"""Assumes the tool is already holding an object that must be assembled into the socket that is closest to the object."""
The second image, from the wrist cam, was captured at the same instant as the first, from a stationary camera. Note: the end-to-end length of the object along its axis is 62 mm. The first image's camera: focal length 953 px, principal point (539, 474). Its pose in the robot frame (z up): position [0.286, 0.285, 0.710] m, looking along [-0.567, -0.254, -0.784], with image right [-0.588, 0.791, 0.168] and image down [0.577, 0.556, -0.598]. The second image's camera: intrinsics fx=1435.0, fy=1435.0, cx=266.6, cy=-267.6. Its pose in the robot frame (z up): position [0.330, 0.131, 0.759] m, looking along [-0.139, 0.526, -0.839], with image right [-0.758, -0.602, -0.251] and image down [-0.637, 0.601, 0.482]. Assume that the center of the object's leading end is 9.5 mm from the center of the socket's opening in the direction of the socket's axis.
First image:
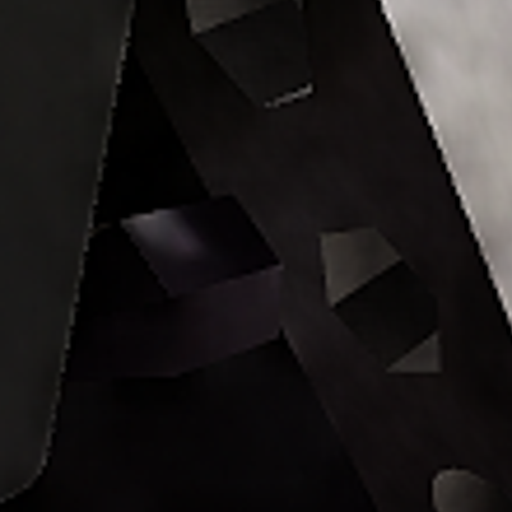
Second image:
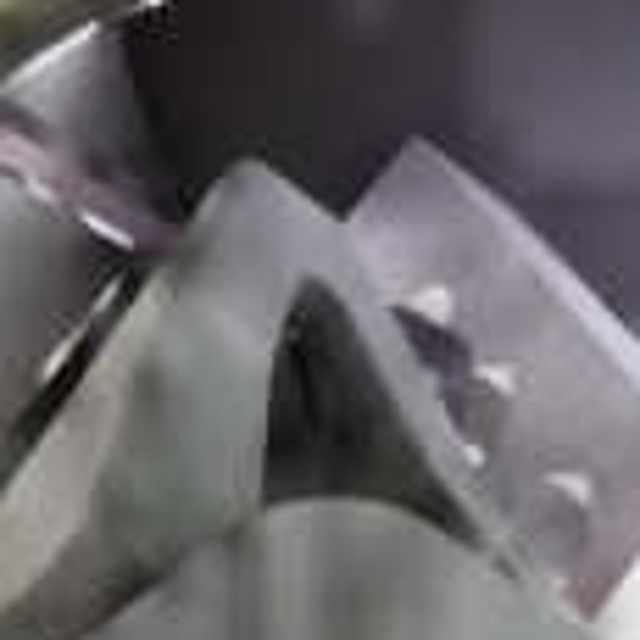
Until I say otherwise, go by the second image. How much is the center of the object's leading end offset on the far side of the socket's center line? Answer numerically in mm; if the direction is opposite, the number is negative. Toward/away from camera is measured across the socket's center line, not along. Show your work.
The second image: leading end at (437, 391), socket at (471, 419)
The first image: leading end at (233, 270), socket at (380, 303)
Let g be the gap along the axis, d the offset away from the second image's camera, and s the offset downward in the second image
s ≈ -0.2 mm
In the second image it looks 4.3 mm out along the axis: 0.87 g + 0.49 d = 4.3
In the first image it looks -7.9 mm across the axis (down is positive): 0.99 d + 0.12 s = -7.9
Solving: g = 9.4 mm, d = -8.0 mm
Answer: -8.0

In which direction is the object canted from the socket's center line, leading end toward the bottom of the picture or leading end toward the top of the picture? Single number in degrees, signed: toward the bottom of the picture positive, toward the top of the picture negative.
-6

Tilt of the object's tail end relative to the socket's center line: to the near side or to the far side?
Near side
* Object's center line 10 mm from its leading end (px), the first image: (108, 308)
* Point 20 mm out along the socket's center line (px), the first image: (185, 439)
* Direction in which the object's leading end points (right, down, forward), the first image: [0.60, -0.40, 0.69]
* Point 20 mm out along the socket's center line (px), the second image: (336, 315)
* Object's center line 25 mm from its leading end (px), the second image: (261, 288)
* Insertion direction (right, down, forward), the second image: [0.76, 0.64, 0.14]
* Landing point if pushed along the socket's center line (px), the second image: (503, 442)
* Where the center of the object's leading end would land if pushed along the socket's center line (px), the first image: (325, 216)
